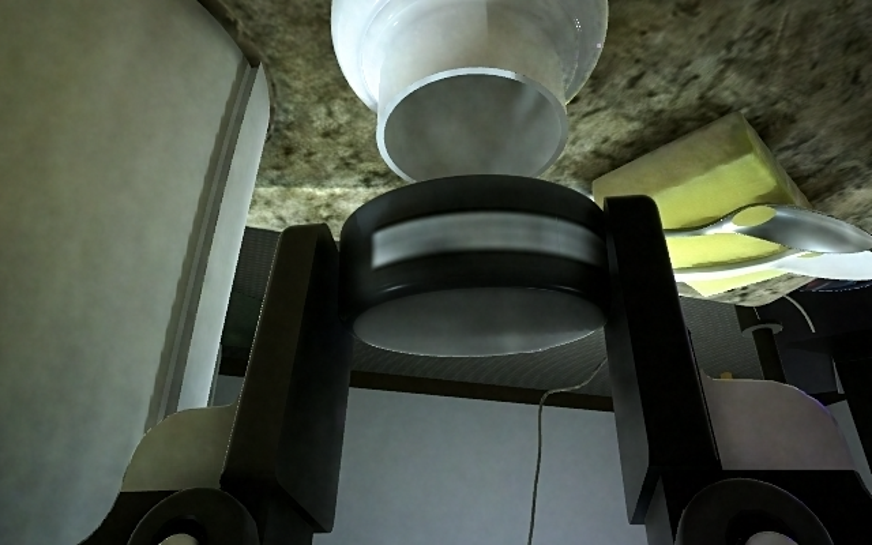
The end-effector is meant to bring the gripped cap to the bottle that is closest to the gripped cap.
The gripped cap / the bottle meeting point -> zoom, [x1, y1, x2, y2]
[230, 0, 690, 460]
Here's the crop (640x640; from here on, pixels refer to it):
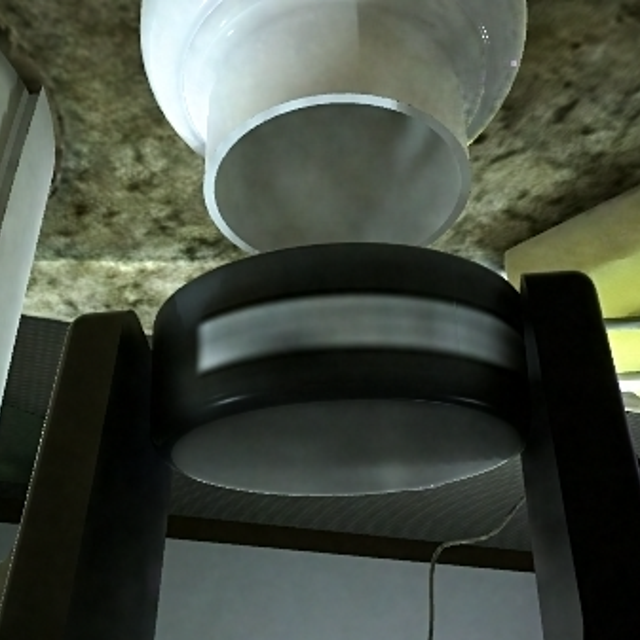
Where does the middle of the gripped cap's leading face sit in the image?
(337,332)
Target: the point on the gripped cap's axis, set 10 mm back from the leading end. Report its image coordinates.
(341,417)
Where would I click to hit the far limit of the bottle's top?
(339,273)
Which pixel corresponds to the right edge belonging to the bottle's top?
(472,189)
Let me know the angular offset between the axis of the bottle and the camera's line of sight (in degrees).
49.6
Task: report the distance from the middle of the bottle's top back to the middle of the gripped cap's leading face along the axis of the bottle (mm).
18.1
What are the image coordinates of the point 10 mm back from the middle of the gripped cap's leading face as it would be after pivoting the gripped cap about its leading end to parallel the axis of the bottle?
(339,413)
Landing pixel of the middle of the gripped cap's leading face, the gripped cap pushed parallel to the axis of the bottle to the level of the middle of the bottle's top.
(333,204)
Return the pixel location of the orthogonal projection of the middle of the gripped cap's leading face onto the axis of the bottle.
(341,324)
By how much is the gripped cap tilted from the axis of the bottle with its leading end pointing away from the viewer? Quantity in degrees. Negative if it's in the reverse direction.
-7.2
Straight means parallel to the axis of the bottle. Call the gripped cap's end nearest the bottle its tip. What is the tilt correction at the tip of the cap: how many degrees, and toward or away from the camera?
7.2° away from the camera
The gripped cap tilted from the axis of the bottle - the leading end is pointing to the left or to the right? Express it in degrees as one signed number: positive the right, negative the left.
-0.7
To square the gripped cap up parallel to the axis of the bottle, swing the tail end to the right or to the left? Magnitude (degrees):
0.7° left
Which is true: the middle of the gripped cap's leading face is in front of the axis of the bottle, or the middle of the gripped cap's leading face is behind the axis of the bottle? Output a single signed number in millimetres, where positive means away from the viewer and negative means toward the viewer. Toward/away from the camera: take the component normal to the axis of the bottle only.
1.6
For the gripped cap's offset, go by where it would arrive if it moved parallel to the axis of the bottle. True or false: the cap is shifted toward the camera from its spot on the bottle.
False
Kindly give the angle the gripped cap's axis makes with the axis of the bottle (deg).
7.2
